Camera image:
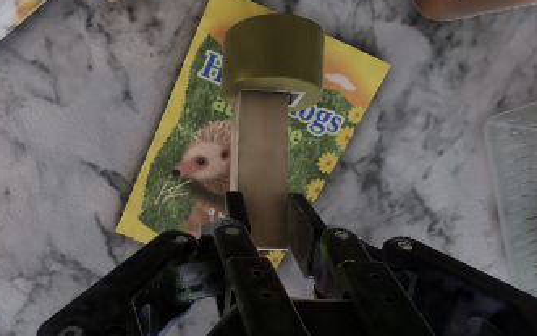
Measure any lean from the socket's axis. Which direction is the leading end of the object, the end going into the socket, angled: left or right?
left
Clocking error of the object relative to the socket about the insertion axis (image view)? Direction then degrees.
CW 8 deg
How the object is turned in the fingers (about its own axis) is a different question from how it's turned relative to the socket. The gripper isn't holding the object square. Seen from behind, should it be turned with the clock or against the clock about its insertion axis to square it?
It should be turned against the clock.
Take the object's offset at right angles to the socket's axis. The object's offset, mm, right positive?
-5 mm
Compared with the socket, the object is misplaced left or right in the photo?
Left
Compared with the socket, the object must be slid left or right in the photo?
Right
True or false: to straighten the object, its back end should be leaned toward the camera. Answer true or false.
false
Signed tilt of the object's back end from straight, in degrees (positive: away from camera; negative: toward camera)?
-4°
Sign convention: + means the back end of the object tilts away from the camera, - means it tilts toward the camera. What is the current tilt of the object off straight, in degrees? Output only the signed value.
-4
